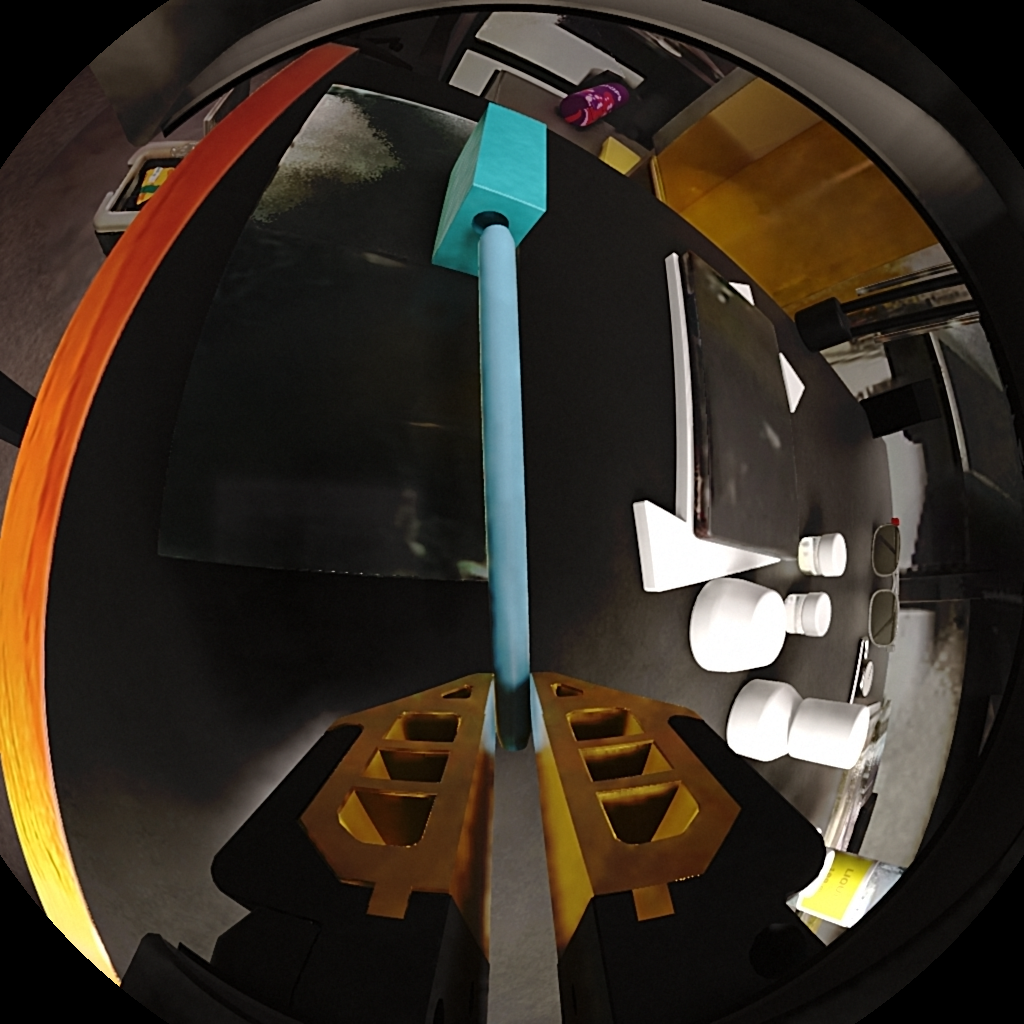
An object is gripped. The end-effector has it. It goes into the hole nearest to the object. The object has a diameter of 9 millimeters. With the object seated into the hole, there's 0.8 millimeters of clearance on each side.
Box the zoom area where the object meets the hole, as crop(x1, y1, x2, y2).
crop(380, 160, 590, 370)
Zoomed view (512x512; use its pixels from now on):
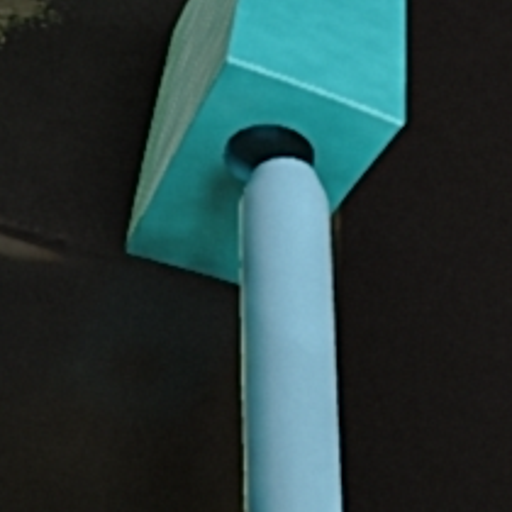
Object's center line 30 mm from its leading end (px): (290, 418)
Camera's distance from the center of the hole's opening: 12.8 cm

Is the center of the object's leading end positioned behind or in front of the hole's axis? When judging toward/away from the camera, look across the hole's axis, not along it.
In front

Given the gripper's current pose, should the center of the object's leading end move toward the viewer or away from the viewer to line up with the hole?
Away
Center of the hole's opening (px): (269, 156)
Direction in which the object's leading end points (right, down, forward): [-0.04, -1.00, 0.05]
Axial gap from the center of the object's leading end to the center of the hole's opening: 9.8 mm

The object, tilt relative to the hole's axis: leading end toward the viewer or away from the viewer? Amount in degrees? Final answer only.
Toward, 5.4°

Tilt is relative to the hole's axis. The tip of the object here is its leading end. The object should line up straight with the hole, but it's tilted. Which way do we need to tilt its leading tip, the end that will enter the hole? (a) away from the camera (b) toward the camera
a
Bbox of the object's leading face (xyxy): [246, 155, 319, 200]
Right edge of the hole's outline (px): (315, 160)
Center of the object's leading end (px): (282, 178)

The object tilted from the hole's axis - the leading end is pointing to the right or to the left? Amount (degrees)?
Left, 5.5°

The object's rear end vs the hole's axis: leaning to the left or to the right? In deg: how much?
Right, 5.5°
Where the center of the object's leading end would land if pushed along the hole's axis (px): (289, 121)
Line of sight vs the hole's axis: 42.8°
